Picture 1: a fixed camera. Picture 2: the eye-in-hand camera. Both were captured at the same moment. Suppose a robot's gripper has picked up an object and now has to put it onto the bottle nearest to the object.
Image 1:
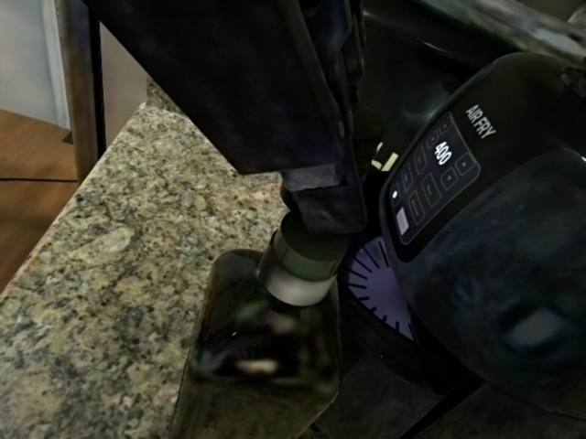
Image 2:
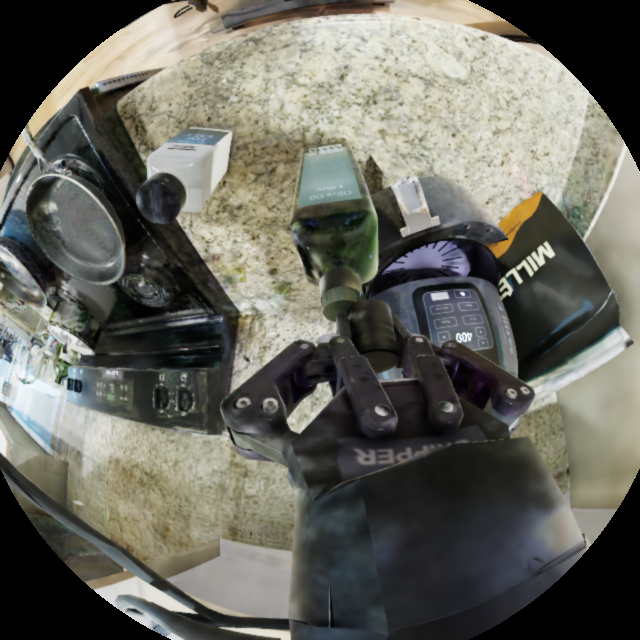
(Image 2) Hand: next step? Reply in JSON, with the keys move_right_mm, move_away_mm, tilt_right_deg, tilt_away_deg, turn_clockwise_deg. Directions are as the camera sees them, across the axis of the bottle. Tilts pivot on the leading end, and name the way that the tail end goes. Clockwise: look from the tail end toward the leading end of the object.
{"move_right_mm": -17.2, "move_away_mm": 0.6, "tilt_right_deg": 1, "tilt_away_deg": 5, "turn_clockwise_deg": 0}
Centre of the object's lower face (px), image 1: x=316, y=196
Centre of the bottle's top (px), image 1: x=314, y=233
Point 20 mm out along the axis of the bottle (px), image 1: x=333, y=195
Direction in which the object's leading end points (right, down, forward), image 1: [-0.20, 0.70, 0.69]
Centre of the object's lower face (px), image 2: x=368, y=314
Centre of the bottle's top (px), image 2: x=342, y=312
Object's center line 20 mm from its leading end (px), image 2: x=371, y=339
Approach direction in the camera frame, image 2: [-0.01, -0.84, 0.54]
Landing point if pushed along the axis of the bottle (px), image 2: x=367, y=308
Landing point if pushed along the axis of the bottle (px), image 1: x=313, y=203
